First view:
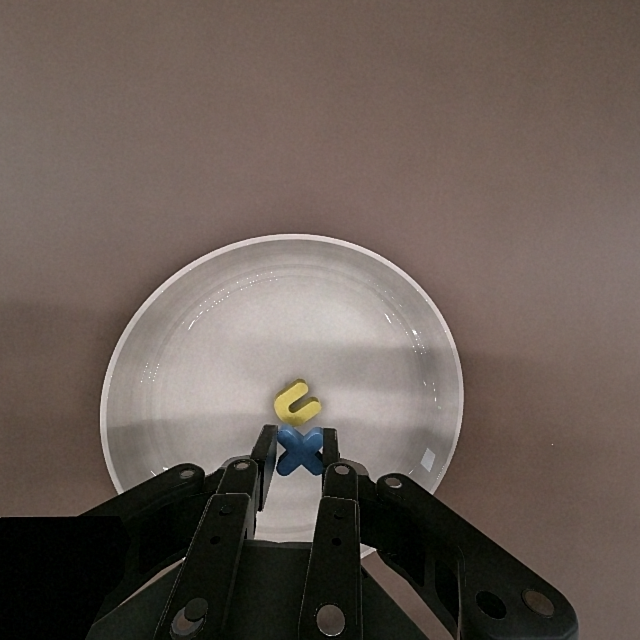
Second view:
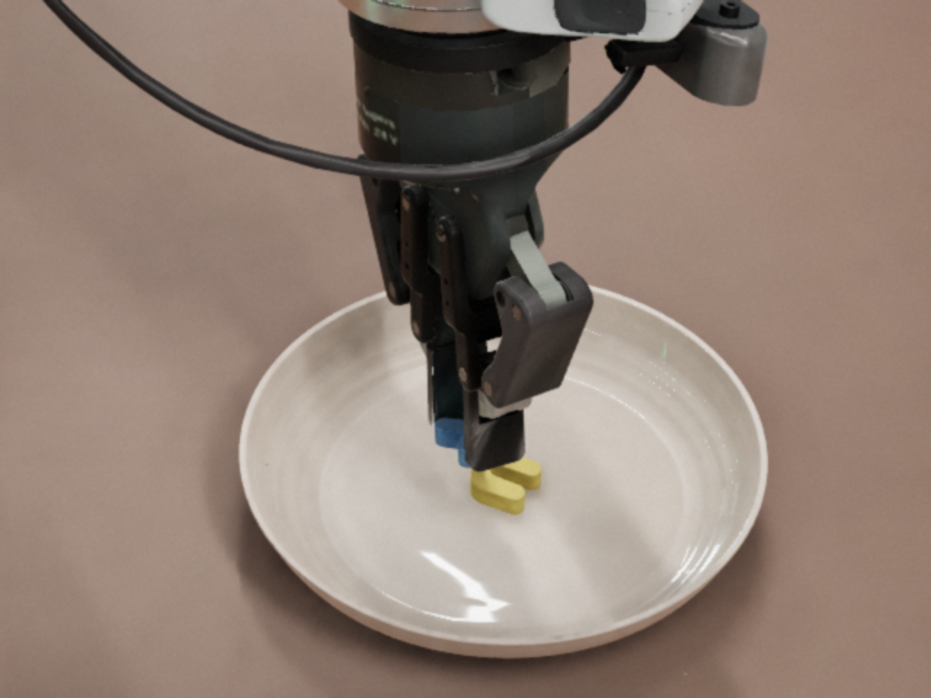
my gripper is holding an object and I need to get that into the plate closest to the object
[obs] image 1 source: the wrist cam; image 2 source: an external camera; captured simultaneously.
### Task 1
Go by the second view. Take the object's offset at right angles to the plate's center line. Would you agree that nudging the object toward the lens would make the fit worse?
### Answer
Yes
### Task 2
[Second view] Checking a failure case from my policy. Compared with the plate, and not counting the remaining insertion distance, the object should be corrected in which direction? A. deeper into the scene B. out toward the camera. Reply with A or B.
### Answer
A
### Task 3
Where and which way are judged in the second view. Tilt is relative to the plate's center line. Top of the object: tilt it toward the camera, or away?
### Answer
Toward
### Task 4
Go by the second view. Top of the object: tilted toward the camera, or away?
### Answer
Away
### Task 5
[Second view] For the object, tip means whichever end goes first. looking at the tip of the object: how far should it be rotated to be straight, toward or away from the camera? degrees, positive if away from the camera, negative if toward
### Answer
+10°
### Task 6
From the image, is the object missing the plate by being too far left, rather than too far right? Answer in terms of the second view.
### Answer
Yes
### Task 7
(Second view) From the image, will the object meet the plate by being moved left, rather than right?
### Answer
No
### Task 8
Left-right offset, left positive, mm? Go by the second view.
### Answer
10 mm
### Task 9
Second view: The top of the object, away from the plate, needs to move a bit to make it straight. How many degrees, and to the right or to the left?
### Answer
4° to the right
